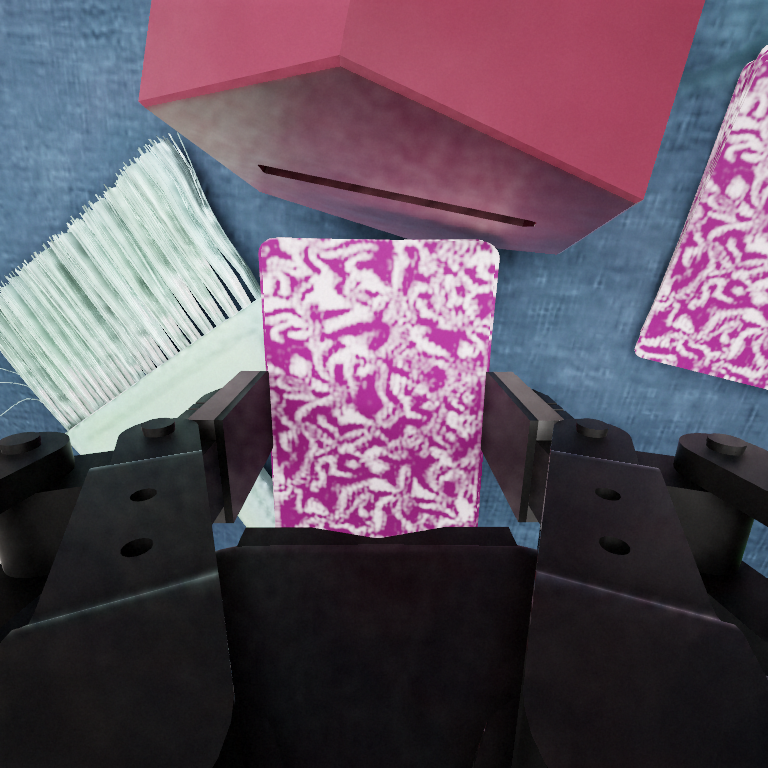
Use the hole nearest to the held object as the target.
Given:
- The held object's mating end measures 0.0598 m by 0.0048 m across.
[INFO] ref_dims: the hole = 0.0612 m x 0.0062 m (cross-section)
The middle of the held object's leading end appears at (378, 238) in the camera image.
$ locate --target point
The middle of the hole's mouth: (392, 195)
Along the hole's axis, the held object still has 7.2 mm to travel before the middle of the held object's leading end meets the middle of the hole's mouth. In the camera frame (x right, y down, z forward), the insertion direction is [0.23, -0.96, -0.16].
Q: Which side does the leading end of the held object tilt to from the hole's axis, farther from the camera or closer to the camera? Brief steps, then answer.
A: If it were straight, the held object would be seen about 81° from end-on
It's seen about 87° from end-on
Its back end leans 87 - 81 = 6° farther from the camera, so its leading end points closer to the camera
Answer: Closer

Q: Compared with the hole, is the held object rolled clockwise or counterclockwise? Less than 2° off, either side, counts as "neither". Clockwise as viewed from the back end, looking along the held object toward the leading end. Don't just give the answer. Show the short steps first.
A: Across its leading end, its midline runs from (264, 237) to (492, 239)
Matched to the hole, that would run from (270, 238) to (495, 238)
So it's rolled about 9° clockwise
Answer: Clockwise

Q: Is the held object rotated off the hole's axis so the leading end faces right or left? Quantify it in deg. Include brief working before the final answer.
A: Leading end at (378, 238)
50 mm back along its center line: (377, 429)
If it were straight, that would be at (335, 430)
The difference has a component of 41.0 px right
At about 3.71 px/mm, that's 41.0 / 3.71 = 11.1 mm
Its back end leans asin(11.1 / 50) = 13° that way, so its leading end points left
Answer: 13° left

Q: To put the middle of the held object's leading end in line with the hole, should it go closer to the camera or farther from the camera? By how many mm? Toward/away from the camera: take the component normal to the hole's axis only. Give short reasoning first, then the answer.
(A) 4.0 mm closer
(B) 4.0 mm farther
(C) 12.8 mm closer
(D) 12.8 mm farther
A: Leading end at (378, 238), hole at (392, 195)
Gap along the axis ≈ 7.2 mm
Pushed straight in, it lands at (385, 208)
Its miss has a component of 13.7 px farther from the camera
Scale that way ≈ 1.07 px/mm
Offset = 13.7 / 1.07 = 12.8 mm
Answer: C
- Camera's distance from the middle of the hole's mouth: 10.2 cm
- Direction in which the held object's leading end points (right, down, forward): [0.01, -0.96, -0.27]
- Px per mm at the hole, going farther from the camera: 1.2
